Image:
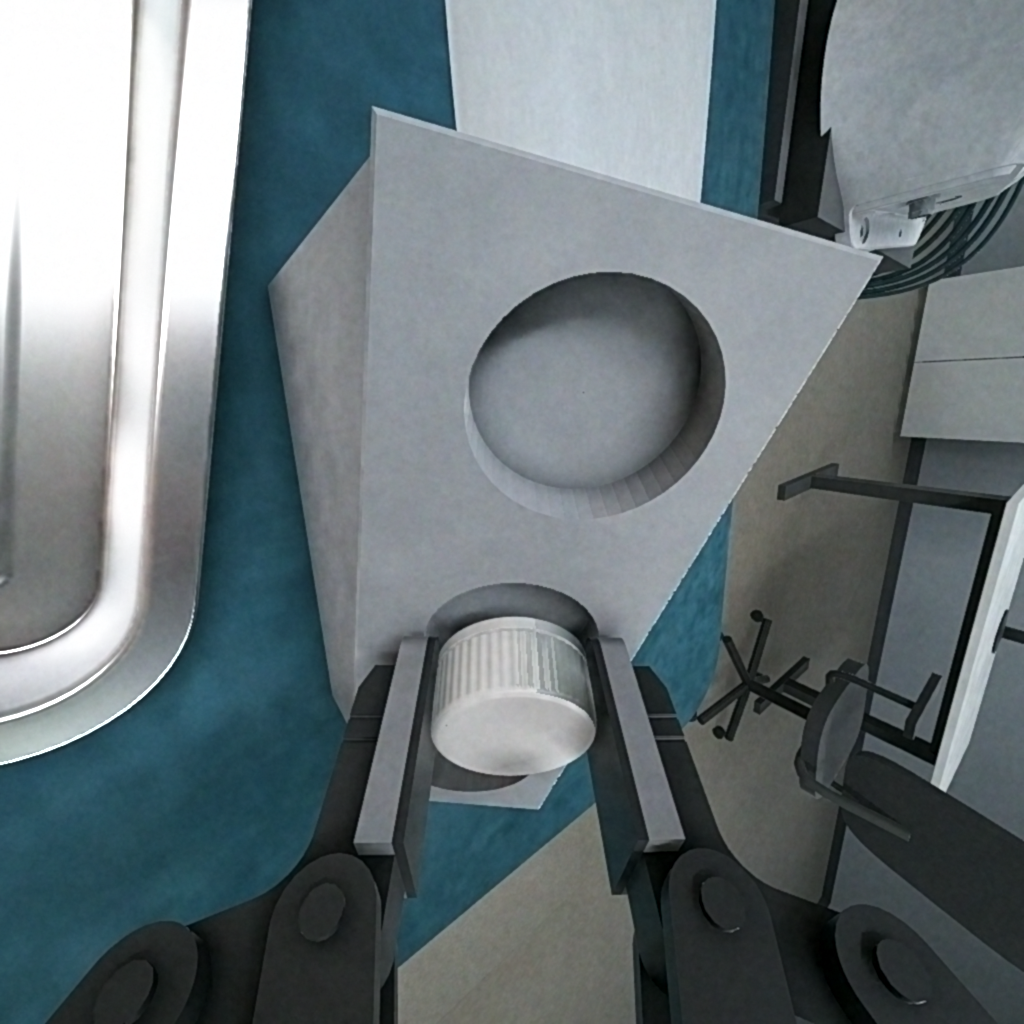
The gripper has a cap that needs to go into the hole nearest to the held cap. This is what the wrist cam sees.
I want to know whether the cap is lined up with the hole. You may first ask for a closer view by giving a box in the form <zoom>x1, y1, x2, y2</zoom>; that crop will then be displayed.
<zoom>340, 510, 700, 870</zoom>
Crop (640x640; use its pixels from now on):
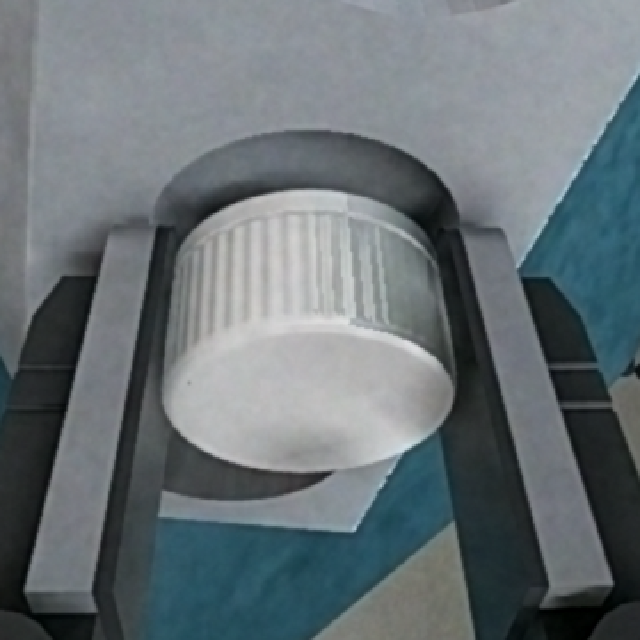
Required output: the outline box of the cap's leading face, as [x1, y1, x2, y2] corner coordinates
[173, 189, 437, 348]
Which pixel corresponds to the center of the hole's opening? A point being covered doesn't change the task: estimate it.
[305, 240]
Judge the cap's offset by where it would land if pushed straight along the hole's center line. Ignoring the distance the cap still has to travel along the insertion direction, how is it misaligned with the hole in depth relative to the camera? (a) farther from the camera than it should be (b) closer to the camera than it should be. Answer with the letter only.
a
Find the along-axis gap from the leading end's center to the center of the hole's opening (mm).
2.8 mm
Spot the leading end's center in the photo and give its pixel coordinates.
[306, 276]
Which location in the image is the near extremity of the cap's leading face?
[304, 188]
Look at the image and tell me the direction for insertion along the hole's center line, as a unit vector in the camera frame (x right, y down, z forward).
[-0.01, -0.59, 0.81]
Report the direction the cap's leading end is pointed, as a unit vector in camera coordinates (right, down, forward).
[-0.02, -0.59, 0.81]
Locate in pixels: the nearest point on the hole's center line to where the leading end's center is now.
[305, 259]
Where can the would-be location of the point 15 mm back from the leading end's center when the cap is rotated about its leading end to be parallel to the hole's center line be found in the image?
[308, 396]
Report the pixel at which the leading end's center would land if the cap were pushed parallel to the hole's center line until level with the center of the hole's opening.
[305, 257]
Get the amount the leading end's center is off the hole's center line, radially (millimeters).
3.3 mm
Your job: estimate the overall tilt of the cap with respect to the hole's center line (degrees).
1°
